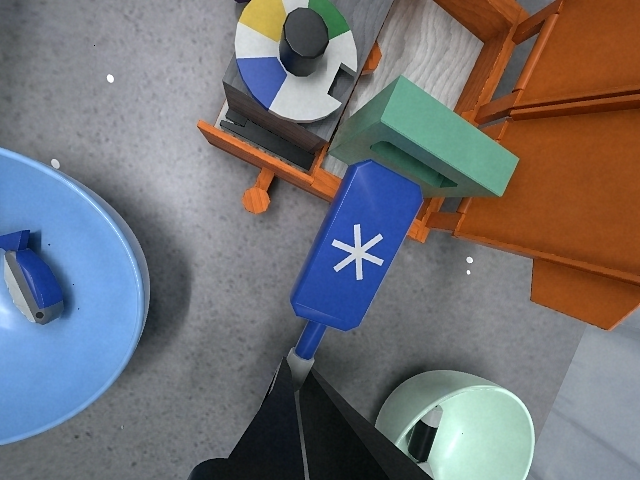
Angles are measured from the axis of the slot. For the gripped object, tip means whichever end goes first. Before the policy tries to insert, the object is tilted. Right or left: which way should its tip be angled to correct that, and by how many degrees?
Left, 2 degrees

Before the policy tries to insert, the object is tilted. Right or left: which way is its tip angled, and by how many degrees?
Right, 2 degrees

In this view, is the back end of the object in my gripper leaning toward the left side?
Yes

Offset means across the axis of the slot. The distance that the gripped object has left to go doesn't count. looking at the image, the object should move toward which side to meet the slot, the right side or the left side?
the right side

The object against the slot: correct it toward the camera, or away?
away

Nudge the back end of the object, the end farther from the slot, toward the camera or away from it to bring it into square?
Toward the camera
